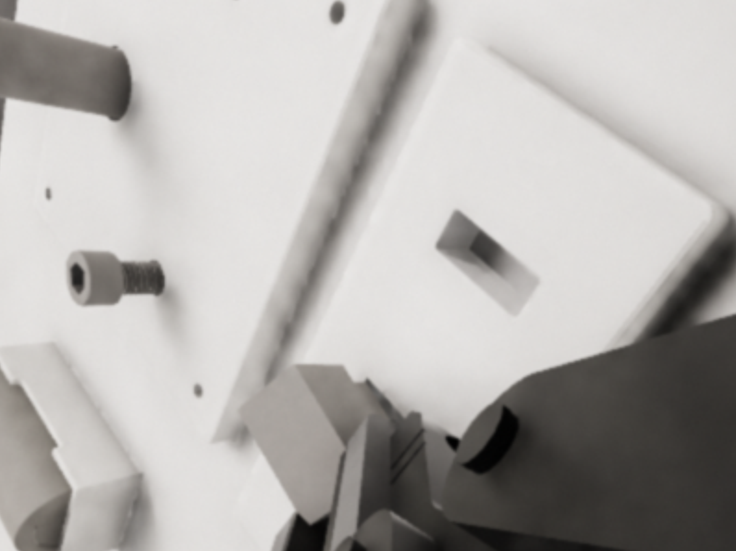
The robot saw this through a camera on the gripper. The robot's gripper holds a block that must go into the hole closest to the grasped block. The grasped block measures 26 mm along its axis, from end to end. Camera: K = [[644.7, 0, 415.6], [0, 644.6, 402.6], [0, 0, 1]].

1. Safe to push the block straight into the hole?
No. Swing the block's tail end 20° away from the camera, pivoting on its leading end. Then push it straight in.

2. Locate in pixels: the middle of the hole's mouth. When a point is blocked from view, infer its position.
(385, 430)

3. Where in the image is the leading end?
(372, 430)

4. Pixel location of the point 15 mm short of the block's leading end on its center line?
(334, 438)

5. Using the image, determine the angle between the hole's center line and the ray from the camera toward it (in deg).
44°

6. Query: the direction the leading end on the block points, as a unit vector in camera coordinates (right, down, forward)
[0.35, -0.05, 0.94]

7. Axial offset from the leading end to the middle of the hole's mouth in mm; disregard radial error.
3.3 mm

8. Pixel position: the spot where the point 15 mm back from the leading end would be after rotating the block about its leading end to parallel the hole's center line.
(311, 447)

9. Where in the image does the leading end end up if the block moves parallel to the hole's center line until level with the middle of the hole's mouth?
(384, 427)
